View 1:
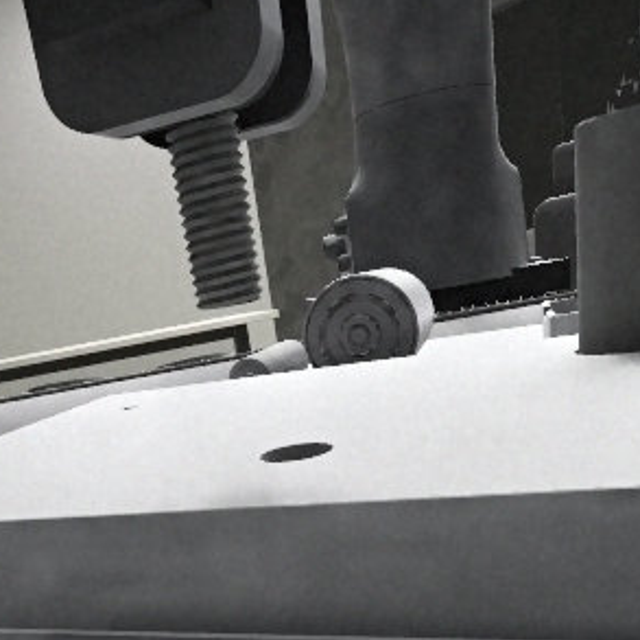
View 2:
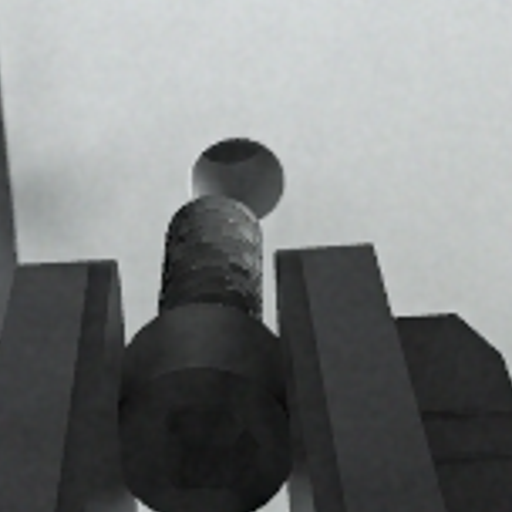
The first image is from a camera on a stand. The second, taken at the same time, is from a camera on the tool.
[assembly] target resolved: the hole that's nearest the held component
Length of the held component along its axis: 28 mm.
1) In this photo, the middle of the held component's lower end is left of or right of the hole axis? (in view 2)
left
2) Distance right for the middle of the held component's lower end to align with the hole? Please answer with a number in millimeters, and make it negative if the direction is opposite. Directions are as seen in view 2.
3
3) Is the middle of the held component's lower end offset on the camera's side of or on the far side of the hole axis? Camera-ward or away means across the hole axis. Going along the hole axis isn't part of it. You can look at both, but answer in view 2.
camera's side
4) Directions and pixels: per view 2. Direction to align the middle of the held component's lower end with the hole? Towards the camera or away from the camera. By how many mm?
away, 4 mm
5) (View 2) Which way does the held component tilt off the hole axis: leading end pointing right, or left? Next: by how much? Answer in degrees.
right, 4 deg
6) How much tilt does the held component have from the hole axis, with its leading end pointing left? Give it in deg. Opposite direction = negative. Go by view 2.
-4
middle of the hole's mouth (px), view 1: x=295, y=451
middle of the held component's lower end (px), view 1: x=230, y=303
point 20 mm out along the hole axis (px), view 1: x=271, y=282
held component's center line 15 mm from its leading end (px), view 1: x=206, y=160
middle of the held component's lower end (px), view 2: x=214, y=236
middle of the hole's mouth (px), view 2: x=236, y=182
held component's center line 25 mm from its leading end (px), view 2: x=204, y=422
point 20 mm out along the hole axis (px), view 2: x=250, y=290
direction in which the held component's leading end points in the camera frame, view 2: [0.04, -0.27, 0.96]
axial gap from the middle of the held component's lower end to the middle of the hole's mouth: 19 mm
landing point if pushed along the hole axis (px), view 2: x=205, y=142
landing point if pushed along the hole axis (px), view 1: x=255, y=460
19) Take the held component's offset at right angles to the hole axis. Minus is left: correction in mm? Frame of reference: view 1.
5 mm
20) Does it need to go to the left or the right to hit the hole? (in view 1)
right
